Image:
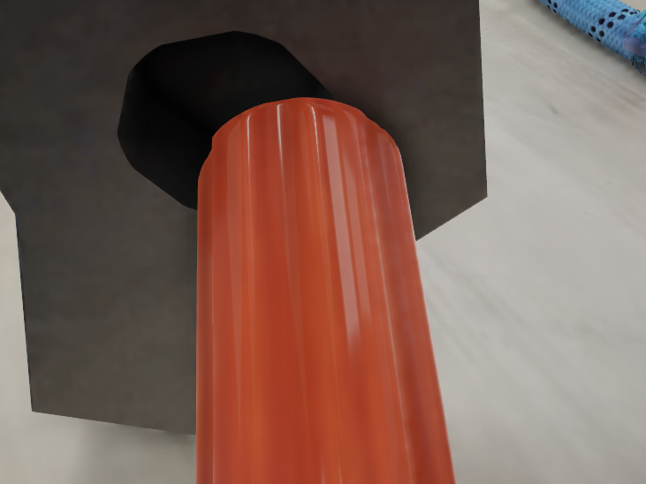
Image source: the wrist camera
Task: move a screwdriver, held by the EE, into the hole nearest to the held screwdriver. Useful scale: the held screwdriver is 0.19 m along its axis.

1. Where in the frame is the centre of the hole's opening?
x=229, y=132
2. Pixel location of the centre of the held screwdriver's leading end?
x=298, y=150
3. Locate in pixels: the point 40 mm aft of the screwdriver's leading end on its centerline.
x=319, y=411
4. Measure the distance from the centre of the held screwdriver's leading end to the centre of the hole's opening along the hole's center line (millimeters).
5 mm
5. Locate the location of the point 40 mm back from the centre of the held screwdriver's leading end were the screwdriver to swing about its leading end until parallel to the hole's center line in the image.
x=307, y=366
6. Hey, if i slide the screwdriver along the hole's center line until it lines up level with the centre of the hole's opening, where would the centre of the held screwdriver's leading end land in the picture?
x=297, y=129
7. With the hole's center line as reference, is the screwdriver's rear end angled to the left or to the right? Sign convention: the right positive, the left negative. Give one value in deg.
3
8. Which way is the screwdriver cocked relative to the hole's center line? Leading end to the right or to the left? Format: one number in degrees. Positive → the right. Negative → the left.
-3
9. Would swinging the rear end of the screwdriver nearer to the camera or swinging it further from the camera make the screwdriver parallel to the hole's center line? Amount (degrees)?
nearer, 15 degrees
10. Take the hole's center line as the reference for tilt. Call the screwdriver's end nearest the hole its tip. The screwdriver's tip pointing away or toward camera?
toward
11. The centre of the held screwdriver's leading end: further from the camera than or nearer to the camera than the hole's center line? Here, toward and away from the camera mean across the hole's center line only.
nearer
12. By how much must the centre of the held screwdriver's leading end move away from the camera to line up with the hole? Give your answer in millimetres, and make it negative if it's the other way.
1
